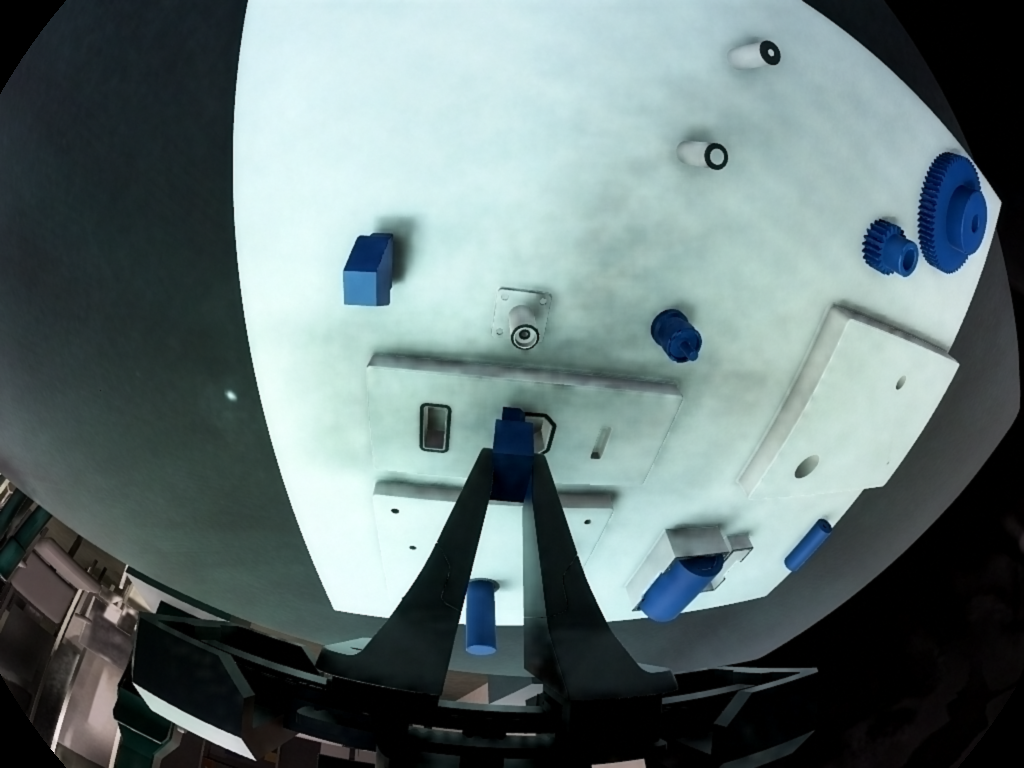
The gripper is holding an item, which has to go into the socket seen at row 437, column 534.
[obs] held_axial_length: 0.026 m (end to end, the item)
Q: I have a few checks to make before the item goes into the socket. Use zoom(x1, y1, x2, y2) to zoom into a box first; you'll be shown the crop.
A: zoom(430, 350, 570, 490)
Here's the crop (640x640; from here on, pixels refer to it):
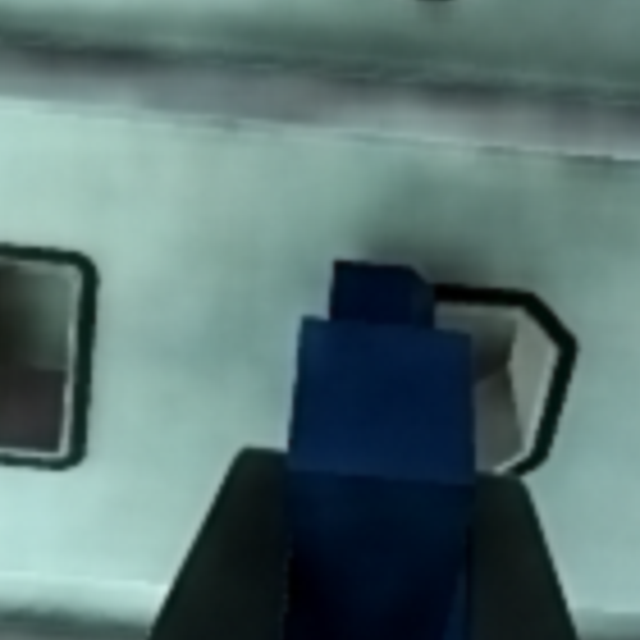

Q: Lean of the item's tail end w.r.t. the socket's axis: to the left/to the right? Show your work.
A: Leading end at [374, 349]
20 mm back along its center line: [367, 527]
If it were straight, that would be at [391, 531]
The difference has a component of 22.9 px to the left
At about 14.36 px/mm, that's 22.9 / 14.36 = 1.6 mm
Its tail end leans asin(1.6 / 20) = 5° that way, so its leading end points to the right
=> Left

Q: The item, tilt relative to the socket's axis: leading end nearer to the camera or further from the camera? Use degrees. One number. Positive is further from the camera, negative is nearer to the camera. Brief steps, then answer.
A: If it were straight, the item would be seen about 40° from end-on
It's seen about 39° from end-on
Its tail end leans 40 - 39 = 1° nearer to the camera, so its leading end points further from the camera
=> +1

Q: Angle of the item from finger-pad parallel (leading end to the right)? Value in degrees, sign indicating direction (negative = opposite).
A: +1

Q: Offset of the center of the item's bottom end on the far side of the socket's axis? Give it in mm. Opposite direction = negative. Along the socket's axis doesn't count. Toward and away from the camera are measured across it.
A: -8.7

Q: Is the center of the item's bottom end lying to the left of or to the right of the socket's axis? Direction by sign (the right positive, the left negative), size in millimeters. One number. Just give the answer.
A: -7.8

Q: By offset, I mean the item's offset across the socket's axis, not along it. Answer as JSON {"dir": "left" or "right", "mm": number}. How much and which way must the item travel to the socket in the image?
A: {"dir": "right", "mm": 7.8}
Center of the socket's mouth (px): [478, 398]
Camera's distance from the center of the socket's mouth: 15.2 cm
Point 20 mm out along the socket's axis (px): [506, 575]
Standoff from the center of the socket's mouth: 2.6 mm
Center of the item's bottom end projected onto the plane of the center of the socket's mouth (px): [373, 329]
